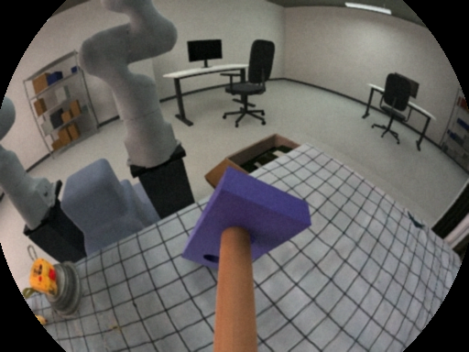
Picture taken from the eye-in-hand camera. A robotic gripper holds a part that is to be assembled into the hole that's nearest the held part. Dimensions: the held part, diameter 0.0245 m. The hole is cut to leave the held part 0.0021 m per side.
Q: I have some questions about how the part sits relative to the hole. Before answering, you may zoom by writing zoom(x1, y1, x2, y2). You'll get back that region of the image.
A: zoom(110, 150, 300, 340)
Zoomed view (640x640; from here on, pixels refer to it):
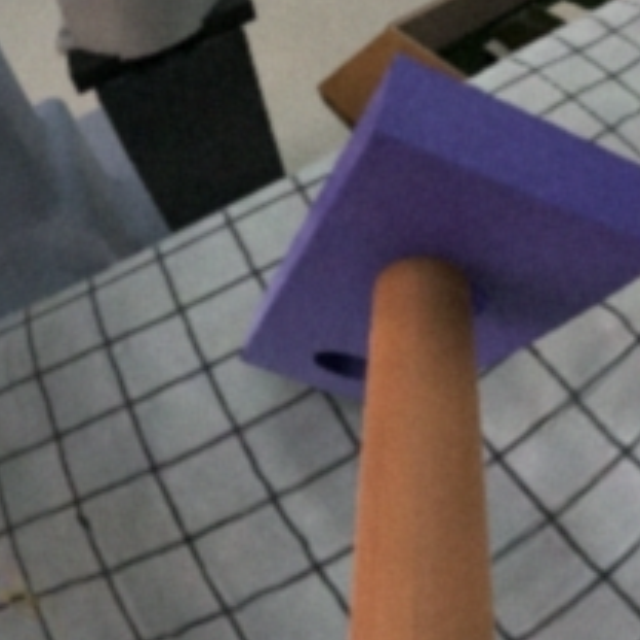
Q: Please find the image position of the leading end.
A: (422, 287)
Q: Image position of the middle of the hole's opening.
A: (436, 297)
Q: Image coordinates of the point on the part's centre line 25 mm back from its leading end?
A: (422, 368)
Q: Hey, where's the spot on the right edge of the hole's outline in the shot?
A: (488, 305)
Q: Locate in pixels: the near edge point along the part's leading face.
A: (425, 254)
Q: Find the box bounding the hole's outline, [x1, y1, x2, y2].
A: [385, 271, 488, 320]
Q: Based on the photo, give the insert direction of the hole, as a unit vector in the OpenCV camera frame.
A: [0.15, -0.65, 0.74]
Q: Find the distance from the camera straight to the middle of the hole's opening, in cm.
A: 15.8 cm
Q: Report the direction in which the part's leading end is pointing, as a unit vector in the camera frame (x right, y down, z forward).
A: [0.01, -0.48, 0.88]
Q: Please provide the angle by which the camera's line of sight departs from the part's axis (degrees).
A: 49
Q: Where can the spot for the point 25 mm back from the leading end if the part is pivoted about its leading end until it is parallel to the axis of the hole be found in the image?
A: (406, 377)
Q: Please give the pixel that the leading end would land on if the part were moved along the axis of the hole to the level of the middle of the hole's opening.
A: (424, 276)
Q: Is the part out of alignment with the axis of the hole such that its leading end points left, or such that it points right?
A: Left
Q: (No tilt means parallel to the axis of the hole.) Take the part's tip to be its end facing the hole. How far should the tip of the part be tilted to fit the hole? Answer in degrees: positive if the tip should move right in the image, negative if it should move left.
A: +8°
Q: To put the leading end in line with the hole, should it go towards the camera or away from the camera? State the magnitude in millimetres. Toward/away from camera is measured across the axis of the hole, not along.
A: 11.0 mm away
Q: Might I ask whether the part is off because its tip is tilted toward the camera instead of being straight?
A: No
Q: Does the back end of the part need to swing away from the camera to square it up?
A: Yes
